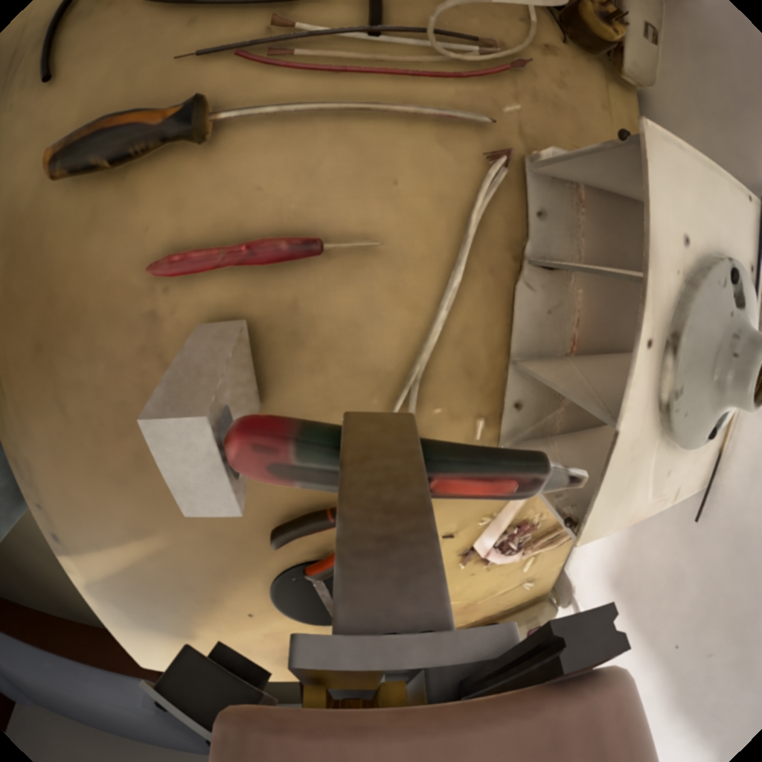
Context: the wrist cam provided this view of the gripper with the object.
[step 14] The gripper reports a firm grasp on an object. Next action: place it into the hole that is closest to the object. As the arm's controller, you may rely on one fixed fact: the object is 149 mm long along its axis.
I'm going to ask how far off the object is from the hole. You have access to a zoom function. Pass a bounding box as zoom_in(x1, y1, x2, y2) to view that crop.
zoom_in(130, 220, 540, 630)
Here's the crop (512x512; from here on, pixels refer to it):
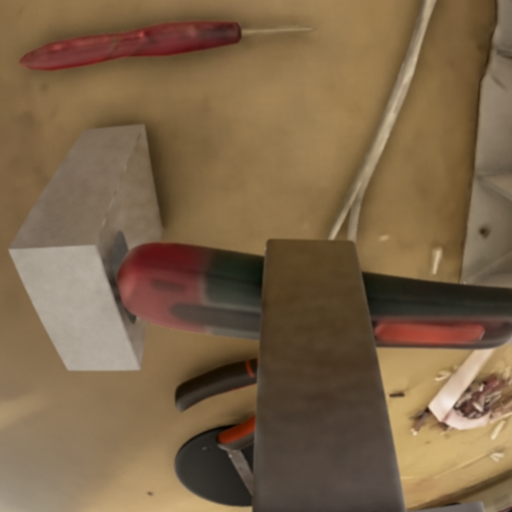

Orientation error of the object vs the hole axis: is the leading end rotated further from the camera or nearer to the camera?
further

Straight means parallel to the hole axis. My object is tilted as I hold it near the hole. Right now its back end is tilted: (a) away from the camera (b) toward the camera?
b

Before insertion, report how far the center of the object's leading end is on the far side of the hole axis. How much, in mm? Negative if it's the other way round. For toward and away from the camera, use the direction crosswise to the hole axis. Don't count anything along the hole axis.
-8

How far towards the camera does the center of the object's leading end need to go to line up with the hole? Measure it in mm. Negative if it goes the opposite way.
-8

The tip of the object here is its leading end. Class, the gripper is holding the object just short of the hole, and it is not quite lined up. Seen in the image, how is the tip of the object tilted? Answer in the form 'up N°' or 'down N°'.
up 11°
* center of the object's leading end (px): [127, 279]
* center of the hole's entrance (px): [126, 278]
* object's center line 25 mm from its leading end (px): [198, 290]
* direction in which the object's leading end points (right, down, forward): [-0.99, -0.10, 0.02]
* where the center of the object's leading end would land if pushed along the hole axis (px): [120, 279]
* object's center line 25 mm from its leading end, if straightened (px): [200, 275]
